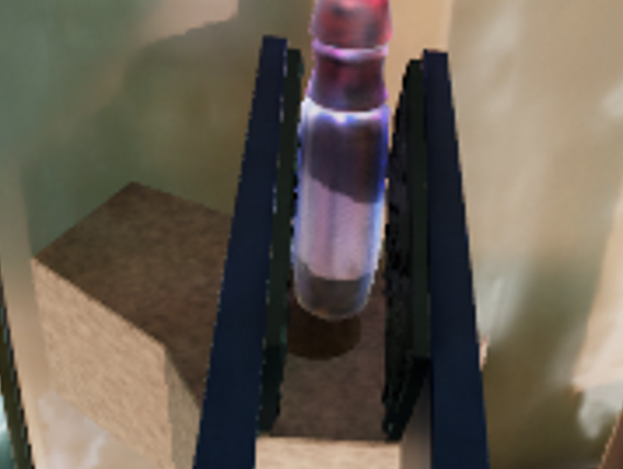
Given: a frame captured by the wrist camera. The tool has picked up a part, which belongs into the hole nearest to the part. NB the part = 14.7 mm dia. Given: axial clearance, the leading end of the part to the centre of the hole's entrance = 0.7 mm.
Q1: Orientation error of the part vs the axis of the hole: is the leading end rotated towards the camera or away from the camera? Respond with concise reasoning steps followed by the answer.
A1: Leading end at (331,303)
50 mm back along its center line: (351,32)
If it were straight, that would be at (345,51)
The difference has a component of 22.3 px away from the camera
At about 3.21 px/mm, that's 22.3 / 3.21 = 6.9 mm
Its tail end leans asin(6.9 / 50) = 8° that way, so its leading end points towards the camera
Answer: Towards

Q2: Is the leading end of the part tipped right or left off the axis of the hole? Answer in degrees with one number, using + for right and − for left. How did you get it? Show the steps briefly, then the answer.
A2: Leading end at (331,303)
50 mm back along its center line: (351,32)
If it were straight, that would be at (345,51)
The difference has a component of 5.5 px right
At about 6.69 px/mm, that's 5.5 / 6.69 = 0.8 mm
Its tail end leans asin(0.8 / 50) = 1° that way, so its leading end points left
Answer: -1

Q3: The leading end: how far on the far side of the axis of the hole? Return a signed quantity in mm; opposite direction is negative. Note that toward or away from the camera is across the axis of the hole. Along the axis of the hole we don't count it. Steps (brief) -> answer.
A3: Leading end at (331,303), hole at (317,327)
Gap along the axis ≈ 0.7 mm
Pushed straight in, it lands at (331,306)
Its miss has a component of 22.1 px away from the camera
Scale that way ≈ 3.96 px/mm
Offset = 22.1 / 3.96 = 5.6 mm
Answer: 5.6

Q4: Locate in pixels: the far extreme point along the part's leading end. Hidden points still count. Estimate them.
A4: (332,283)

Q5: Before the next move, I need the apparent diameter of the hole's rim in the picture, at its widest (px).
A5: 90

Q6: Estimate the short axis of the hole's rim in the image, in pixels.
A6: 62
